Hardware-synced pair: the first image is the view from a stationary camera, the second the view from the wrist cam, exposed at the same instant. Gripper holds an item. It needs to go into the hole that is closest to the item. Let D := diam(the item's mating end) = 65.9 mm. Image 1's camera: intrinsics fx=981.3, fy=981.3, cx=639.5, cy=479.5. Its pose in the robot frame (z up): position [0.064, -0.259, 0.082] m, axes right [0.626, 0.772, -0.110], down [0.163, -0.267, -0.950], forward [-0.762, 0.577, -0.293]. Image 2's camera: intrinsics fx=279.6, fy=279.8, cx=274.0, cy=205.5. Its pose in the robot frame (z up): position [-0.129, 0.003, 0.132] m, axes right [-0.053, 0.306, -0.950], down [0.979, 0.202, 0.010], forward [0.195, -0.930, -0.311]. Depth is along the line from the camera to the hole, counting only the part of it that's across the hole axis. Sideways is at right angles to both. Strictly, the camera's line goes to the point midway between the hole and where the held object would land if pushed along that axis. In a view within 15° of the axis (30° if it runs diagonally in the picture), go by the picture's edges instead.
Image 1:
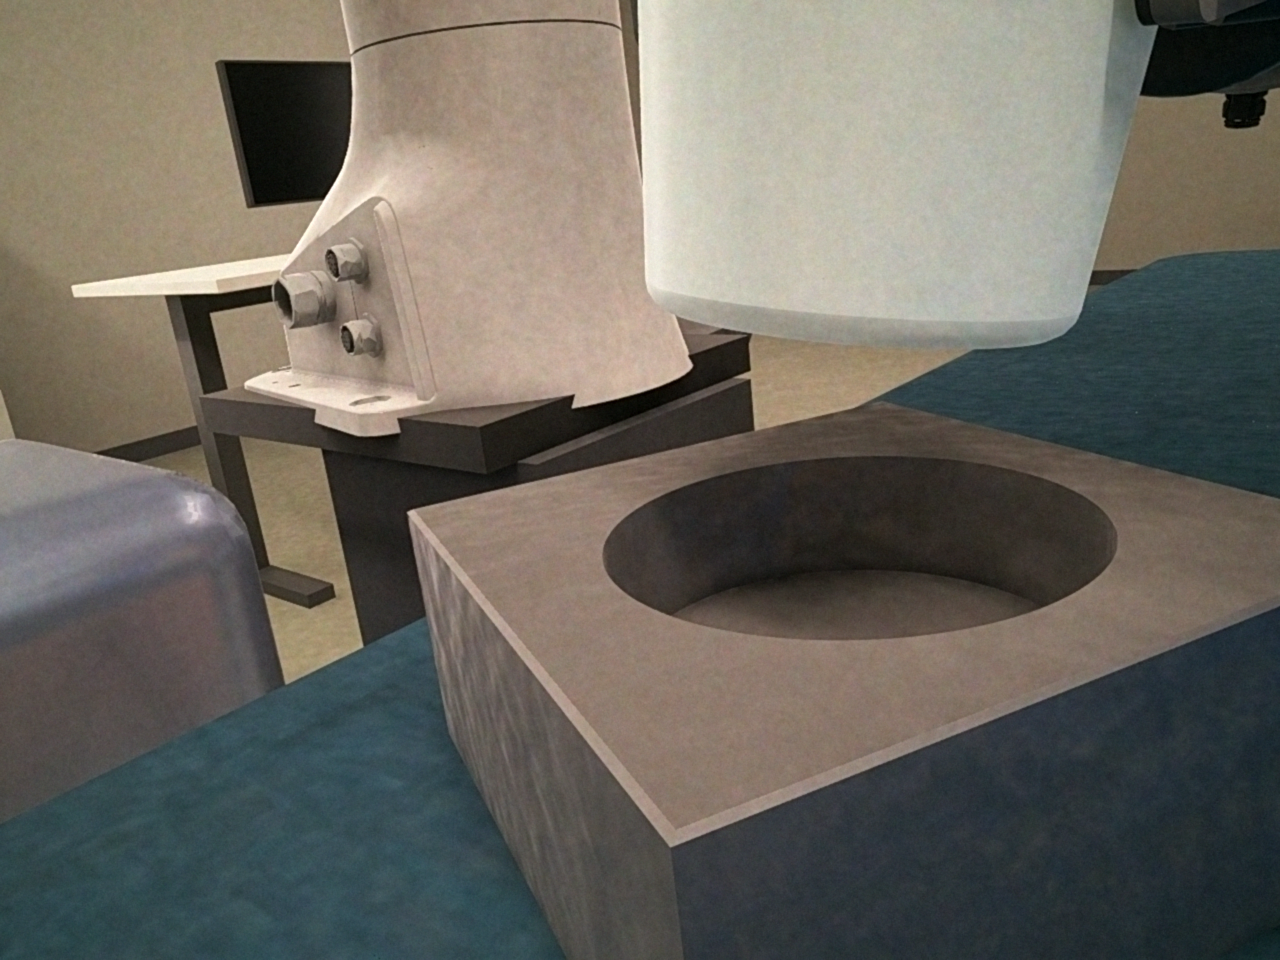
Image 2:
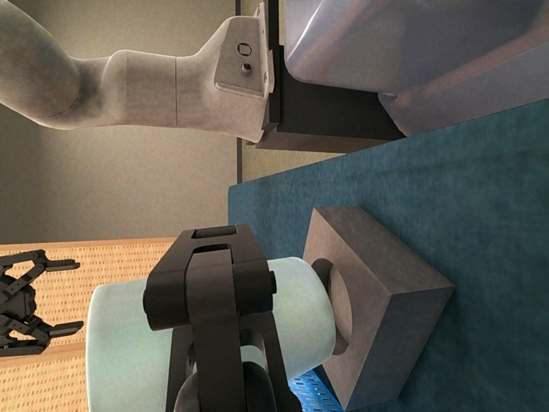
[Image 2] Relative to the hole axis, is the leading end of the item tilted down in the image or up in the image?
up
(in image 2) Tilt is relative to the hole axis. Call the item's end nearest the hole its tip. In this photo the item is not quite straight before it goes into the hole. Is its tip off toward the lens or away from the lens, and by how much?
Away from the lens, 2°
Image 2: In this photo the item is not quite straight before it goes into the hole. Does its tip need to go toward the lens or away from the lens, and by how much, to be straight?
Toward the lens, 2°
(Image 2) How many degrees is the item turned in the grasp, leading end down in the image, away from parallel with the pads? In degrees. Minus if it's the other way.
-1
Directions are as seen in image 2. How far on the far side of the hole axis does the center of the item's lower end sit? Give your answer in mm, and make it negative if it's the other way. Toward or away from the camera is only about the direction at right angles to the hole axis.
-24.6
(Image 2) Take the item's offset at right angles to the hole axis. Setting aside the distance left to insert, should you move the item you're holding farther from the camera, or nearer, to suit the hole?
Farther
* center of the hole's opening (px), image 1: (845, 527)
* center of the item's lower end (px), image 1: (851, 317)
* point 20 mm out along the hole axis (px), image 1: (838, 384)
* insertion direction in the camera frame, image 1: [0.11, 0.95, 0.29]
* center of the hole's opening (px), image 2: (325, 304)
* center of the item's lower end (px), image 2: (307, 305)
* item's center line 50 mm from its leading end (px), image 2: (230, 330)
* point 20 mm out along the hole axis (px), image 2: (300, 307)
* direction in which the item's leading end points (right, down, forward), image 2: [0.91, -0.14, 0.40]
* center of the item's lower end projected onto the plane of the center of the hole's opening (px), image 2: (342, 301)
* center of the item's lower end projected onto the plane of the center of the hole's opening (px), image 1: (858, 472)
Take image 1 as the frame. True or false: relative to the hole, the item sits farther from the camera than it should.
True
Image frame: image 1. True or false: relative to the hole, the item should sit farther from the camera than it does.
False
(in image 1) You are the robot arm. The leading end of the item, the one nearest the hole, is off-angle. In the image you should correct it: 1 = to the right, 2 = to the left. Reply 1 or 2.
1
